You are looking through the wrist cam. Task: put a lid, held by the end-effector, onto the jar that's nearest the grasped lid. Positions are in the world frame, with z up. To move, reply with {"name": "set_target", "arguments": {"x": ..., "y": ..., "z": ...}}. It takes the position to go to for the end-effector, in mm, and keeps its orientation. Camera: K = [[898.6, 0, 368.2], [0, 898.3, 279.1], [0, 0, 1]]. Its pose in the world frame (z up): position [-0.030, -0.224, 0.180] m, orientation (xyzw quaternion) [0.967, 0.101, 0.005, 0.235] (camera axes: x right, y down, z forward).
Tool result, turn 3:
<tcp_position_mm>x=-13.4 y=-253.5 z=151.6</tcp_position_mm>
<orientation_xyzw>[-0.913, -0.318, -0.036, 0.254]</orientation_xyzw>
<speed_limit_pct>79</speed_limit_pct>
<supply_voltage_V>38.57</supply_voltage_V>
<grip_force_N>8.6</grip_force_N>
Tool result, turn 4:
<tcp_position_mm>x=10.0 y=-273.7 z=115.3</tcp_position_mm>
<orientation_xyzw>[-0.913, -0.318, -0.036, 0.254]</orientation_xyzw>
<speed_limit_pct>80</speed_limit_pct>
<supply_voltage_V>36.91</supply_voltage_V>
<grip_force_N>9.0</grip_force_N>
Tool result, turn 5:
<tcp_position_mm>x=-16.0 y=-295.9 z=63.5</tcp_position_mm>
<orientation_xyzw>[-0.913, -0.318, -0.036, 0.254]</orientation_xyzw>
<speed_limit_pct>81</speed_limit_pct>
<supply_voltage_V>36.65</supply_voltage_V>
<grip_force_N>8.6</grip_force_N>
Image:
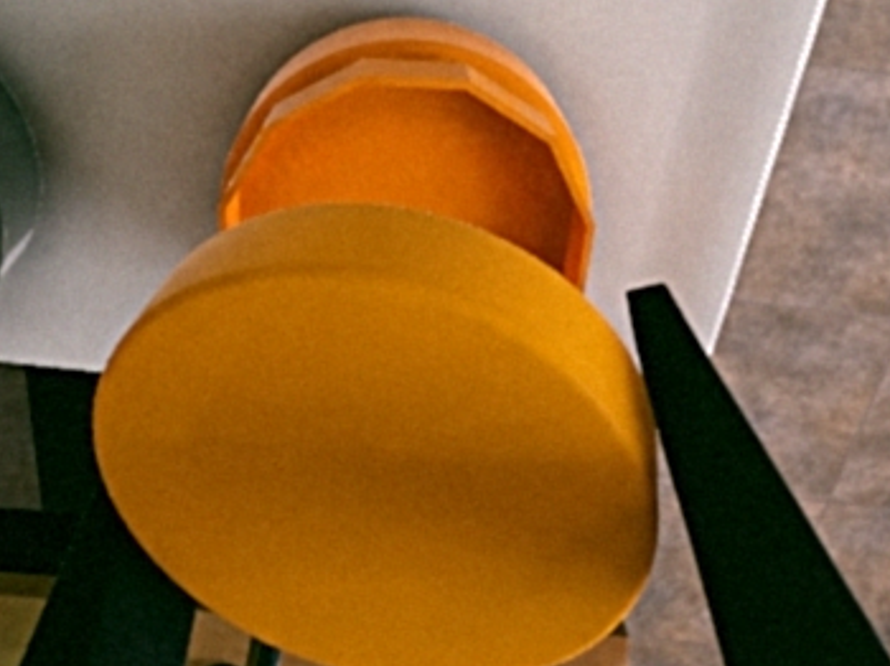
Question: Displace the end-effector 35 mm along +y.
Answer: {"name": "set_target", "arguments": {"x": -16.0, "y": -260.9, "z": 63.5}}

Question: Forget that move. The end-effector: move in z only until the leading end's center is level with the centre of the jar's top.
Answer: {"name": "set_target", "arguments": {"x": -16.0, "y": -295.9, "z": 25.5}}

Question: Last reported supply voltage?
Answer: 36.65 V

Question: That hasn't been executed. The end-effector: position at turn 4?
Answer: x=10.0 y=-273.7 z=115.3
